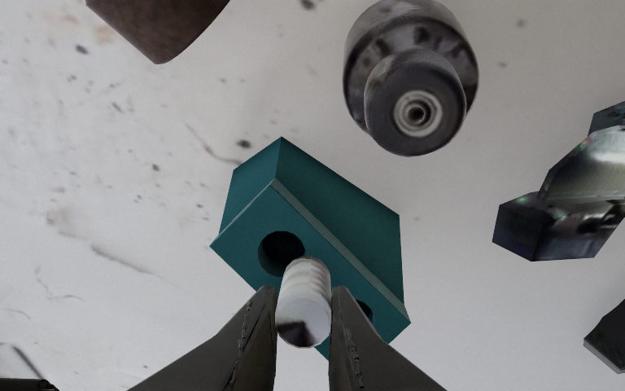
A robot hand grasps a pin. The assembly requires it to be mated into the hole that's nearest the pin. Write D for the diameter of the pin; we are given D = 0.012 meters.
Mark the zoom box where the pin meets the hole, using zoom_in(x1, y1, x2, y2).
zoom_in(240, 170, 400, 330)
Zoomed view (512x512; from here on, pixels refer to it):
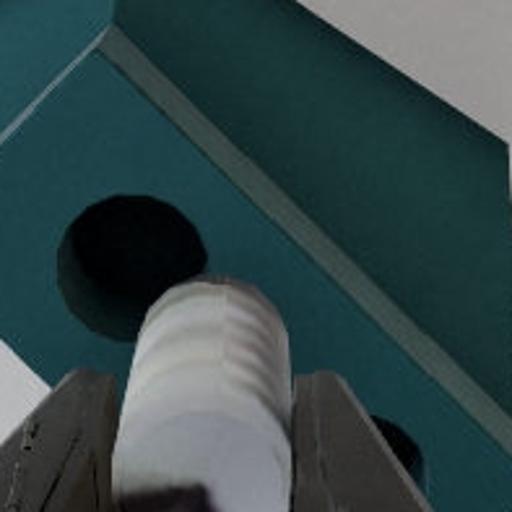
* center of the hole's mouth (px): (132, 268)
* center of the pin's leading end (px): (213, 344)
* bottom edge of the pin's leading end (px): (213, 417)
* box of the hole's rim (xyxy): [56, 194, 207, 342]
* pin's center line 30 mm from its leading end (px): (204, 453)
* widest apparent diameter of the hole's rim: 154 px
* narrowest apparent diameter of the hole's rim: 147 px
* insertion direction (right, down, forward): [0.02, -0.14, 0.99]
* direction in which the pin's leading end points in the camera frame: [0.01, -0.12, 0.99]
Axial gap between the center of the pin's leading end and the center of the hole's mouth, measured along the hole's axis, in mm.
Can't tell exactly from nearly end-on: roughly 19 to 40 mm. A side view would settle it.
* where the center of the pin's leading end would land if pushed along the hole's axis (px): (220, 276)
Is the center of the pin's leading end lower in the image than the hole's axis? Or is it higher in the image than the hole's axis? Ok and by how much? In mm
lower, 0.7 mm
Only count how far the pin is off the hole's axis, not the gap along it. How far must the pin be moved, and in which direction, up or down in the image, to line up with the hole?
0.7 mm up
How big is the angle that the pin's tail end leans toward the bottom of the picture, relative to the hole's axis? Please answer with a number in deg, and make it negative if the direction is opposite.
-1
